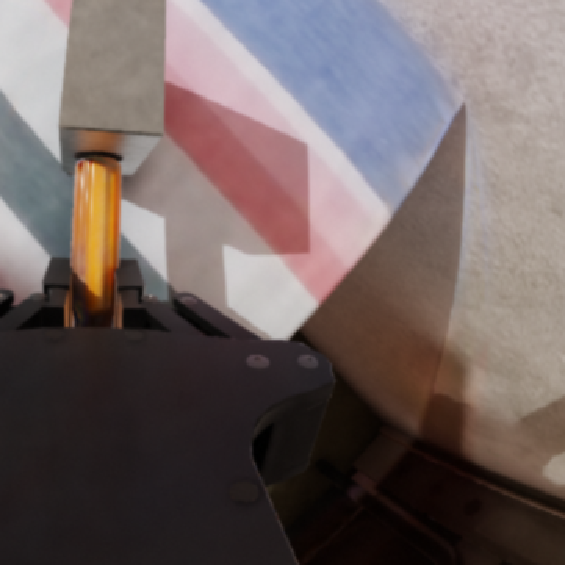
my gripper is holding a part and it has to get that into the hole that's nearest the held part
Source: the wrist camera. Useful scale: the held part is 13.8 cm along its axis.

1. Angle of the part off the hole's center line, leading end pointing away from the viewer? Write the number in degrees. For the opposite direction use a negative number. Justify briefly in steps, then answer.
If it were straight, the part would be seen about 77° from end-on
It's seen about 74° from end-on
Its back end leans 77 - 74 = 3° toward the viewer, so its leading end points away from the viewer
Answer: 3
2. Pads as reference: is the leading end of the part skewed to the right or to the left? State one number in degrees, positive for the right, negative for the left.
1
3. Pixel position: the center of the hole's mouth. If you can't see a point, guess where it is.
[98, 157]
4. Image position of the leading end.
[98, 158]
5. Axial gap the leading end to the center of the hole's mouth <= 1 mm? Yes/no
Yes
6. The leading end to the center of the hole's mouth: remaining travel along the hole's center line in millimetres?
0.9 mm
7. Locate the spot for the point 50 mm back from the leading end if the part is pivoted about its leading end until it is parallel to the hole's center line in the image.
[90, 317]
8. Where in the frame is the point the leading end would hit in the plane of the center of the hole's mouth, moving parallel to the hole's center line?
[98, 155]
